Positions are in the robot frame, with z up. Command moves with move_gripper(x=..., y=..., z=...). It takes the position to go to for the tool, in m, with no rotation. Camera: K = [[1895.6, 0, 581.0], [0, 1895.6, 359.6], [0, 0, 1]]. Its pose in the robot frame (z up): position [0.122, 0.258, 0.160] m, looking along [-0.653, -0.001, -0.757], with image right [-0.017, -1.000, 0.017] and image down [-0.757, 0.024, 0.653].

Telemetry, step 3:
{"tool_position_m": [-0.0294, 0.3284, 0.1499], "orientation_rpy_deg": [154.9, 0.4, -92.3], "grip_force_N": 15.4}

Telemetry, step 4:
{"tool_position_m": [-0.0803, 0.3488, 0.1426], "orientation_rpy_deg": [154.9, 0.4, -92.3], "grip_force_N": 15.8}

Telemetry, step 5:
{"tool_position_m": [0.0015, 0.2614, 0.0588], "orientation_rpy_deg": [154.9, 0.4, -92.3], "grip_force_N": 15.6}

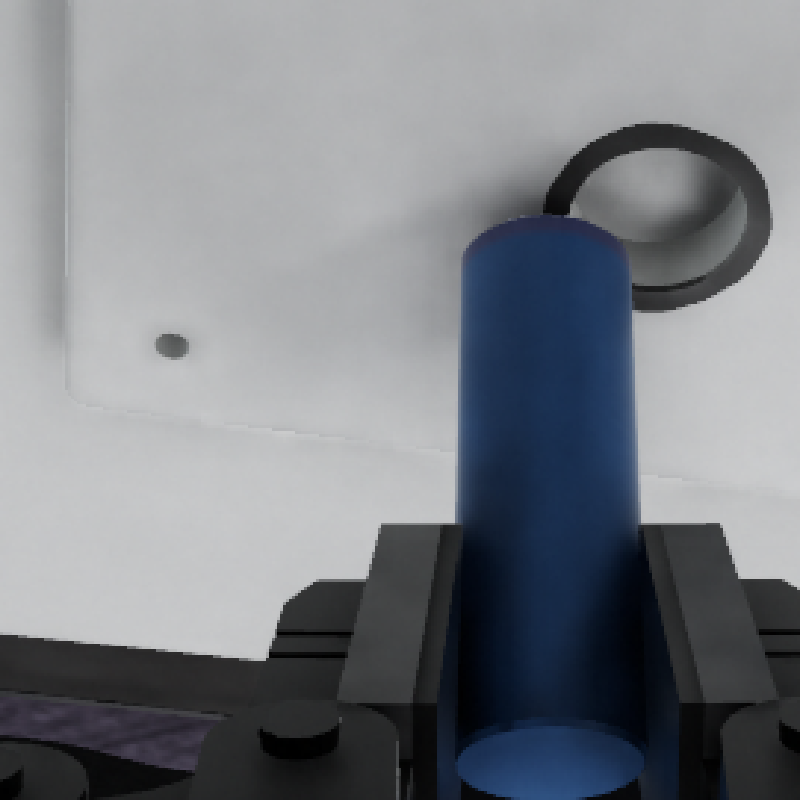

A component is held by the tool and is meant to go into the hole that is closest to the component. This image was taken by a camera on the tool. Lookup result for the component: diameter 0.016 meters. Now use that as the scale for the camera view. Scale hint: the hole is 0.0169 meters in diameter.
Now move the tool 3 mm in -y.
move_gripper(x=0.0015, y=0.2584, z=0.0588)
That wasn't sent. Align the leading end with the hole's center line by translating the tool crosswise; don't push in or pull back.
move_gripper(x=0.0031, y=0.2506, z=0.0588)
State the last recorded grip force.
15.6 N
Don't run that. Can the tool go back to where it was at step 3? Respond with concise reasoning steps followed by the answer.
Now at [0.0015, 0.2614, 0.0588]
Move by [-0.0309, 0.0670, 0.0911]
x: 0.0015 - 0.0309 = -0.0294
y: 0.2614 + 0.0670 = 0.3284
z: 0.0588 + 0.0911 = 0.1499
Answer: move_gripper(x=-0.0294, y=0.3284, z=0.1499)
